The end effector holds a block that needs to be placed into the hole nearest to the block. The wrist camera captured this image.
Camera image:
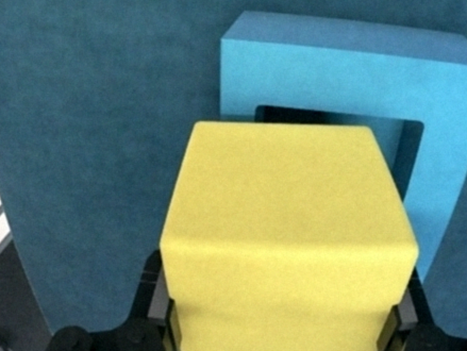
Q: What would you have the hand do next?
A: Tilt the block's rear end 7° to the left, pivoting on its leading end. Move the block 22.1 mm to the right and 1.1 mm toward the viewer. Then guide it straight in.
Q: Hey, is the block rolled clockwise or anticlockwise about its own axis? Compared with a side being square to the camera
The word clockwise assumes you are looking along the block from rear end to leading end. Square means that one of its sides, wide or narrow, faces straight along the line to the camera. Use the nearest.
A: Clockwise
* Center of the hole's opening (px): (330, 182)
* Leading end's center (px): (278, 192)
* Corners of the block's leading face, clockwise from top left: (194, 118), (370, 124), (346, 248), (203, 244)
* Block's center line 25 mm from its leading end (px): (279, 231)
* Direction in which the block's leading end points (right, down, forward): [0.03, -0.43, 0.90]
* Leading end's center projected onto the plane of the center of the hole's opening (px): (281, 180)
